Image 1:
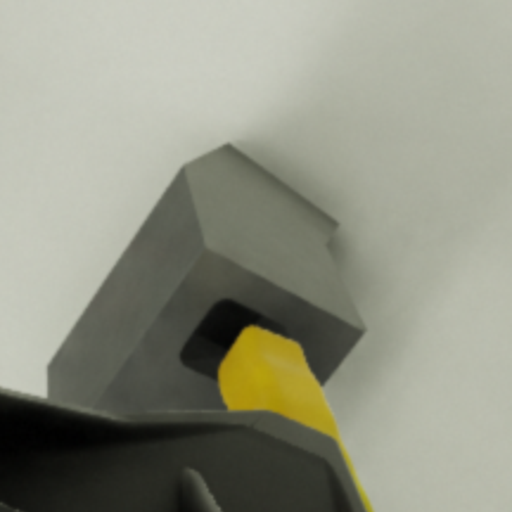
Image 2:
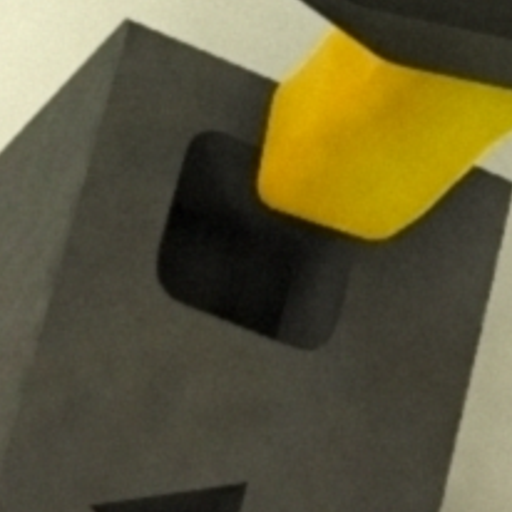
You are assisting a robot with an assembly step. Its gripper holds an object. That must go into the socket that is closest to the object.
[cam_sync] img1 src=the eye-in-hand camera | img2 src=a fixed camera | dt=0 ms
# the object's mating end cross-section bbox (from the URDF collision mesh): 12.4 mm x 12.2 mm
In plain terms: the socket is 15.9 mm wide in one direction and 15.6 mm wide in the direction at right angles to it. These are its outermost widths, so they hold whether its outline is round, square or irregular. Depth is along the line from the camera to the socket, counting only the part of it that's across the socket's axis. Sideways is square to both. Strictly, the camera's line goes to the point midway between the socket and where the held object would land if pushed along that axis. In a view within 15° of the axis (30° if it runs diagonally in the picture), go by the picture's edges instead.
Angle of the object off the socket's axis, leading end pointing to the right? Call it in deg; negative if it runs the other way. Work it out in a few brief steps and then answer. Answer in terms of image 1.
Leading end at [257, 353]
10 mm back along its center line: [268, 385]
If it were straight, that would be at [267, 385]
The difference has a component of 1.0 px to the right
At about 6.11 px/mm, that's 1.0 / 6.11 = 0.2 mm
Its back end leans asin(0.2 / 10) = 1° that way, so its leading end points to the left
Final answer: -1
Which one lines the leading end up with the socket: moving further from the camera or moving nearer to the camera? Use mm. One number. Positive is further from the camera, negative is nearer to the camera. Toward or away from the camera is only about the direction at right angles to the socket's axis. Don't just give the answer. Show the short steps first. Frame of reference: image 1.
Image 1: leading end at [257, 353], socket at [233, 346]
Image 2: leading end at [319, 170], socket at [260, 240]
Let g be the gap along the axis, d the offset away from image 1's camera, and s the offset to the right in image 1
s ≈ 3.6 mm
In image 1 it looks 2.3 mm out along the axis: 0.55 g + 0.84 d - 0.01 s = 2.3
In image 2 it looks -1.2 mm across the axis (down is positive): 0.98 d + 0.19 s = -1.2
Solving: g = 7.2 mm, d = -1.9 mm
Final answer: 1.9
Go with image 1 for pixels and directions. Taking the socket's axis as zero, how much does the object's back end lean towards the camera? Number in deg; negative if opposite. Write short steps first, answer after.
Leading end at [257, 353]
10 mm back along its center line: [268, 385]
If it were straight, that would be at [267, 385]
The difference has a component of 0.4 px further from the camera
At about 4.96 px/mm, that's 0.4 / 4.96 = 0.1 mm
Its back end leans asin(0.1 / 10) = 1° that way, so its leading end points nearer to the camera
Final answer: -1
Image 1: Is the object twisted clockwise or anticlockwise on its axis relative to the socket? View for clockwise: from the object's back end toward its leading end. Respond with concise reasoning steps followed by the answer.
Across its leading end, its midline runs from [242, 376] to [272, 329]
Matched to the socket, that would run from [240, 375] to [274, 330]
So it's rolled about 5° anticlockwise
Final answer: Anticlockwise
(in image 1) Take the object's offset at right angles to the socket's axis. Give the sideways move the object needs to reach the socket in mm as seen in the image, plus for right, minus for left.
-3.6 mm
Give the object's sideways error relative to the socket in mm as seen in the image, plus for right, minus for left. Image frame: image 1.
+3.6 mm
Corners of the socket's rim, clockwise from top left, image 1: [221, 293], [294, 331], [246, 395], [172, 360]
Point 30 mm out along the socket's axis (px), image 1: [262, 447]
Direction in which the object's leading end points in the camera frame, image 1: [-0.21, -0.41, 0.89]
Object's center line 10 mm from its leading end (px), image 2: [376, 123]
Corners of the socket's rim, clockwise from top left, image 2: [194, 118], [371, 193], [328, 363], [147, 289]
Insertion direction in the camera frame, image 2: [-0.30, 0.37, 0.88]
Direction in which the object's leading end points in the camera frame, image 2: [-0.32, 0.37, 0.87]
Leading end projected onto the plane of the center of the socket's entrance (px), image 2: [282, 202]
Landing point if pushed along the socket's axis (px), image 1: [250, 331]
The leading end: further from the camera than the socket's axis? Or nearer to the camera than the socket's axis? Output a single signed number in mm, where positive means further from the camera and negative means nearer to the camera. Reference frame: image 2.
3.9
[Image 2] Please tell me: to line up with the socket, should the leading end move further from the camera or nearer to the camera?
Nearer
